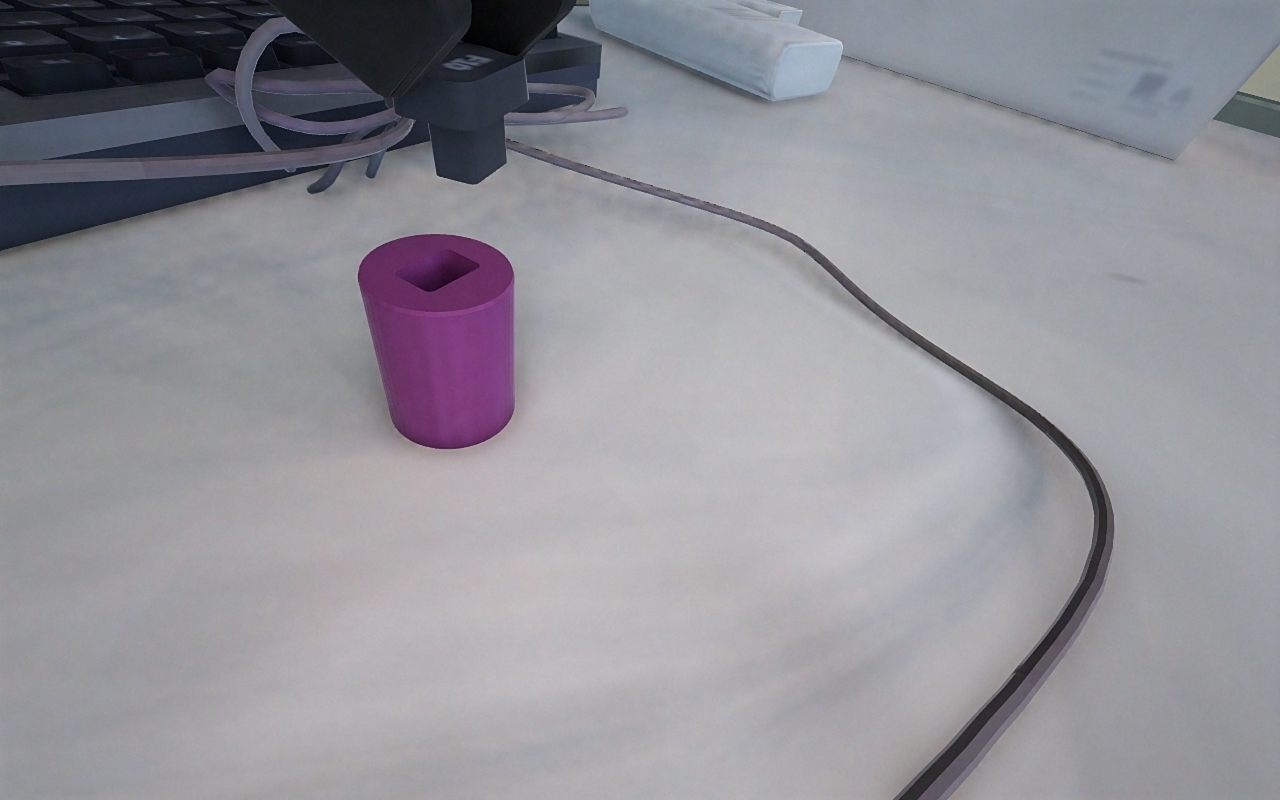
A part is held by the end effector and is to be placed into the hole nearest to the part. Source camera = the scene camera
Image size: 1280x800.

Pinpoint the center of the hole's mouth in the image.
(438, 269)
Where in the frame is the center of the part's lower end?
(473, 167)
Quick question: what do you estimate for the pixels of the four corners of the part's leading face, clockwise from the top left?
(433, 175), (470, 151), (509, 161), (475, 185)
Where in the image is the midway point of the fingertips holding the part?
(487, 52)
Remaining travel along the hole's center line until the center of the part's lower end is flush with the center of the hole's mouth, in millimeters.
13.5 mm
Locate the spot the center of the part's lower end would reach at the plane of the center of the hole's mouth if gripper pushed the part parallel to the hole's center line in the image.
(478, 264)
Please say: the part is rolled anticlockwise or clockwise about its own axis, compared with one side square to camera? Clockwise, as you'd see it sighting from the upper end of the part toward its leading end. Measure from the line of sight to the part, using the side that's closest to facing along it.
Clockwise
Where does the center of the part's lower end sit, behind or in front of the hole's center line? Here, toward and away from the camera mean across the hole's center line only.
Behind
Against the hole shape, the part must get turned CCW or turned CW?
CW
